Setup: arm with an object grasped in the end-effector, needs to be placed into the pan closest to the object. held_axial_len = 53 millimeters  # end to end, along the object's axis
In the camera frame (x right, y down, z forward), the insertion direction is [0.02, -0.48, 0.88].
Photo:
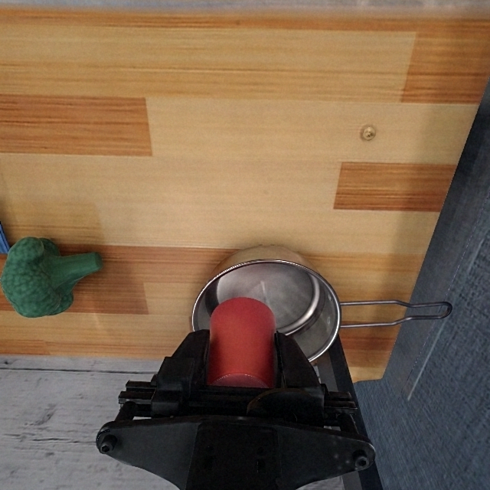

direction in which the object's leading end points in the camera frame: [0.03, -0.45, 0.90]
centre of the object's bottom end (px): (242, 323)
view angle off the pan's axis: 43°
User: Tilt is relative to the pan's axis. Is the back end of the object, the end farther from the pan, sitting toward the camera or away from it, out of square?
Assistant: Toward the camera
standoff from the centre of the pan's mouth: 1.7 mm
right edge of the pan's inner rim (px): (335, 321)
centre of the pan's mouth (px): (266, 322)
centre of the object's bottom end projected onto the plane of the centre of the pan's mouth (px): (243, 321)
